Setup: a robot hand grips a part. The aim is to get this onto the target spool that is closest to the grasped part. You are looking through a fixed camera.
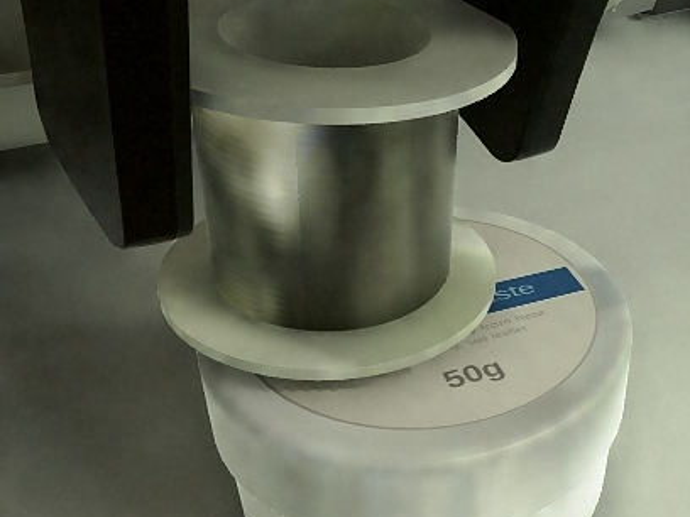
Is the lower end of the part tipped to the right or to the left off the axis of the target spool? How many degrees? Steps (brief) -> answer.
Lower end at [335, 276]
30 mm back along its center line: [321, 51]
If it were straight, that would be at [319, 52]
The difference has a component of 2.1 px to the right
At about 9.31 px/mm, that's 2.1 / 9.31 = 0.2 mm
Its upper end leans asin(0.2 / 30) = 0° that way
Final answer: 0 degrees

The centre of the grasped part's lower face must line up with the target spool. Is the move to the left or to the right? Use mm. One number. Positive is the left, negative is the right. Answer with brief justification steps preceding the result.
Lower end at [335, 276], target spool at [427, 307]
Gap along the axis ≈ 2.1 mm
Pushed straight on, it lands at [336, 289]
Its miss has a component of 90.1 px to the left
Scale that way ≈ 7.77 px/mm
Offset = 90.1 / 7.77 = 11.6 mm
Final answer: -11.6

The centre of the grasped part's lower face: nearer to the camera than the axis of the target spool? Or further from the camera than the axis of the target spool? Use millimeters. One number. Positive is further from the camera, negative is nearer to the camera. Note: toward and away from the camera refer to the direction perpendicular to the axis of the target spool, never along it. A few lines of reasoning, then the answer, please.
Lower end at [335, 276], target spool at [427, 307]
Gap along the axis ≈ 2.1 mm
Pushed straight on, it lands at [336, 289]
Its miss has a component of 18.4 px further from the camera
Scale that way ≈ 4.18 px/mm
Offset = 18.4 / 4.18 = 4.4 mm
Final answer: 4.4
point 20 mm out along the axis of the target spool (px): [427, 170]
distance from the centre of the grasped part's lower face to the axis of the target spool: 12.4 mm
